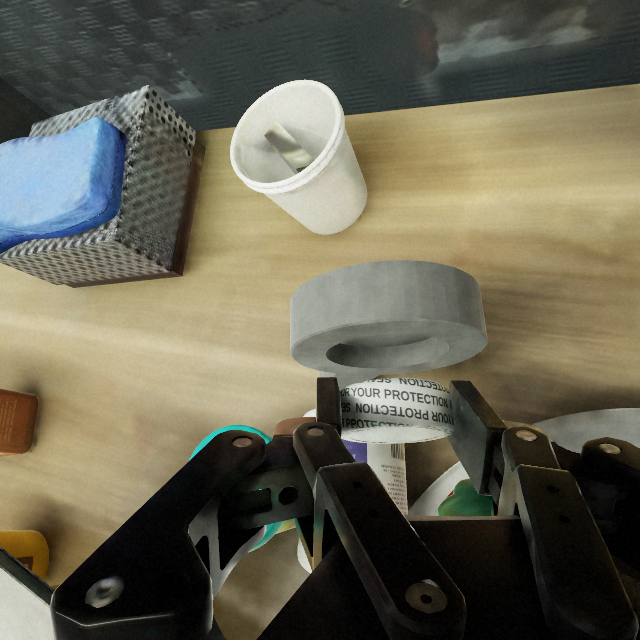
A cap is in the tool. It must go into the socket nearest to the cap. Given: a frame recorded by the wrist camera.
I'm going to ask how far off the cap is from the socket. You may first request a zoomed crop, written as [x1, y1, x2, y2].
[290, 250, 500, 460]
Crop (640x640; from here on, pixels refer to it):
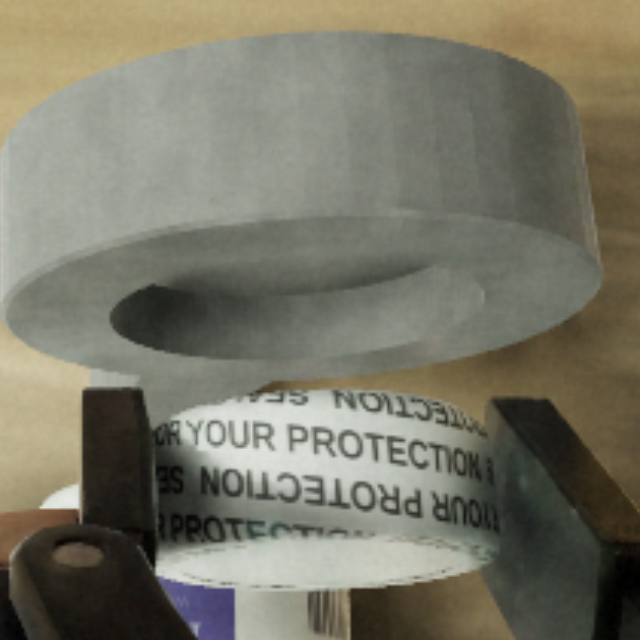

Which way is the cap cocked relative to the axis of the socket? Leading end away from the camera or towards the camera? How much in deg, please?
away, 3°

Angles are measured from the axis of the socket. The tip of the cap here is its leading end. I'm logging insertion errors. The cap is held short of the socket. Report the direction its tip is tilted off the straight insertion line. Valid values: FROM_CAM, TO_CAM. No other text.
FROM_CAM

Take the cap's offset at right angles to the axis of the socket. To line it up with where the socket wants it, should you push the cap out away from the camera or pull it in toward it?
Push out

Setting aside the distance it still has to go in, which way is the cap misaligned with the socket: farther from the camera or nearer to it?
Nearer

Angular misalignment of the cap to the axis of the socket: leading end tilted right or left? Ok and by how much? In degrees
0°

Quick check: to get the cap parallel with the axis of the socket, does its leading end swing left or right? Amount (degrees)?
0°
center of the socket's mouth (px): [294, 314]
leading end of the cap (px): [310, 431]
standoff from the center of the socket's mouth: 16 mm
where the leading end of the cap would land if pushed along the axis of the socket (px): [301, 300]
